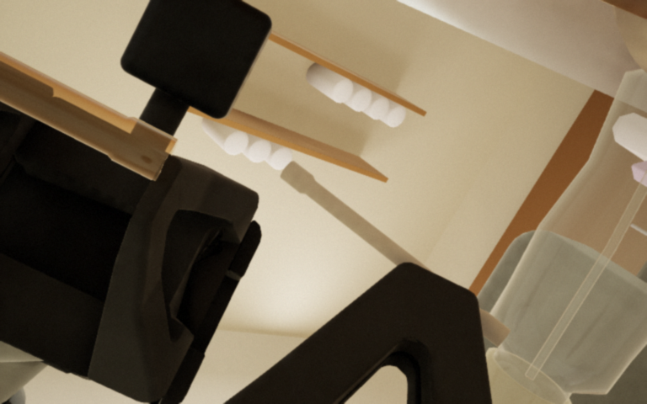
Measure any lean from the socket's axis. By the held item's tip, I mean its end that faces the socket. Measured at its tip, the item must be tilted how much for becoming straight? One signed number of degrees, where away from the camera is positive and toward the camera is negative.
-19°
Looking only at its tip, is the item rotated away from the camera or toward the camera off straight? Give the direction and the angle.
Away from the camera, 19°
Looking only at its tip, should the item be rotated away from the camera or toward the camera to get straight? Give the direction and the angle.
Toward the camera, 19°
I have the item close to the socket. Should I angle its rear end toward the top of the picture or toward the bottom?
Top
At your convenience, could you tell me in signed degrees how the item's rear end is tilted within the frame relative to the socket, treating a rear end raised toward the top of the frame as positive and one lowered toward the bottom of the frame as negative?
-13°
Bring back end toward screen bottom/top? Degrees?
Toward screen top, 13°
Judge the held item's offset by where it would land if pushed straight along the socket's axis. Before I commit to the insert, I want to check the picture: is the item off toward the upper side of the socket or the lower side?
It's off toward the upper side in the picture.
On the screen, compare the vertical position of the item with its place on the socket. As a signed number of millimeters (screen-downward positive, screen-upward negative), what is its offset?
-8.0 mm
